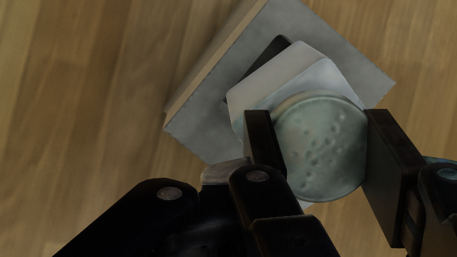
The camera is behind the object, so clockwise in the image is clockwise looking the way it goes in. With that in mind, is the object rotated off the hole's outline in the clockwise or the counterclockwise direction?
It's rotated off in the clockwise direction.
